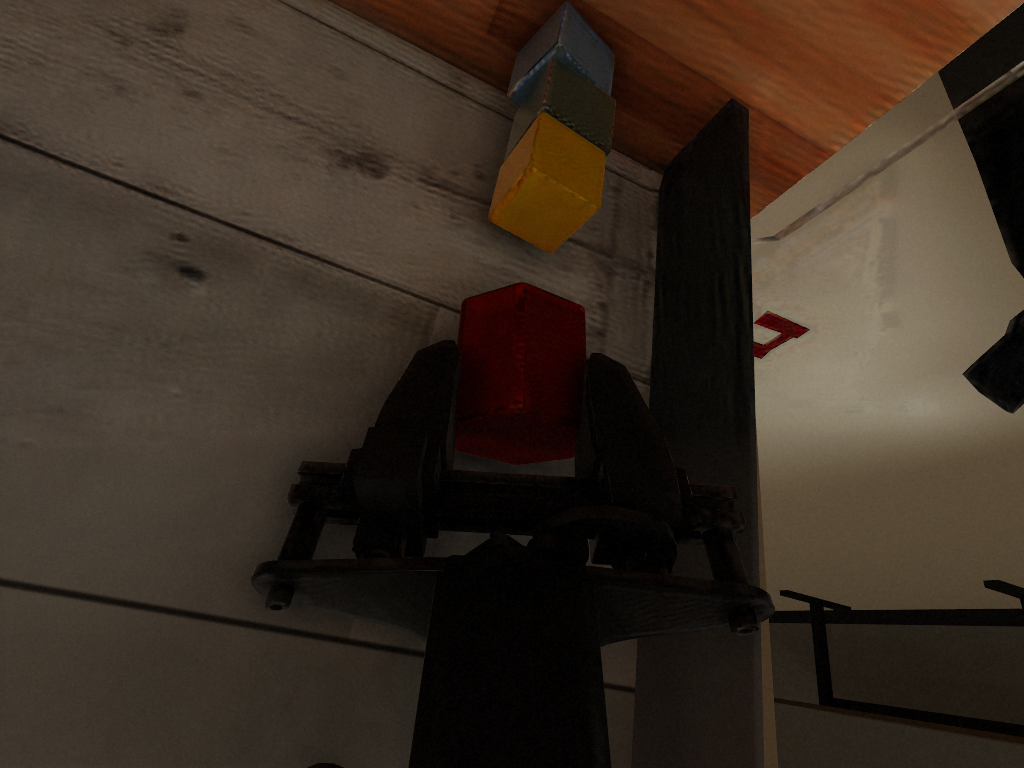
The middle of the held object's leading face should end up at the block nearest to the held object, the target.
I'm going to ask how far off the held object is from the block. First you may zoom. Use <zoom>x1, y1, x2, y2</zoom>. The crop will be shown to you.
<zoom>350, 50, 780, 480</zoom>
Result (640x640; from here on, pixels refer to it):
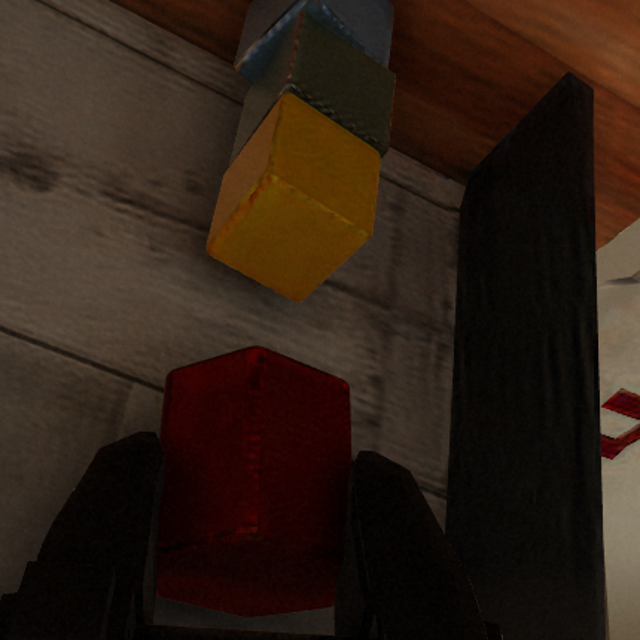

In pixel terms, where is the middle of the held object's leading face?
(255, 405)

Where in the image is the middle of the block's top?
(285, 246)

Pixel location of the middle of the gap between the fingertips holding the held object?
(253, 488)

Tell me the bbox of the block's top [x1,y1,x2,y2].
[204, 175, 371, 306]

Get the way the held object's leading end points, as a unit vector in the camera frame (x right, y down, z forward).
[0.04, -0.88, 0.47]

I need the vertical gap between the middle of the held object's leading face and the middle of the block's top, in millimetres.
42 mm

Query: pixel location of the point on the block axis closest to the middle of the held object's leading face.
(258, 392)

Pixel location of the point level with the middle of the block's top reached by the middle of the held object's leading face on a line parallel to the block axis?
(281, 262)

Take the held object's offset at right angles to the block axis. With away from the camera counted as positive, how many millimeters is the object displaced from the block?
5 mm

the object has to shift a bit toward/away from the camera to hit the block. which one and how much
toward, 5 mm

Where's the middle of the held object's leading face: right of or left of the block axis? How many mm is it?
0 mm

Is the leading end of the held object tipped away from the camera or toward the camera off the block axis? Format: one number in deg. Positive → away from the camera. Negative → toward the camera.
1

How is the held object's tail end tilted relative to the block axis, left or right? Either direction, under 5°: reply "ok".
right

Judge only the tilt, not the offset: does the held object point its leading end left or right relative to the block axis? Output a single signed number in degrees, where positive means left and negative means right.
6
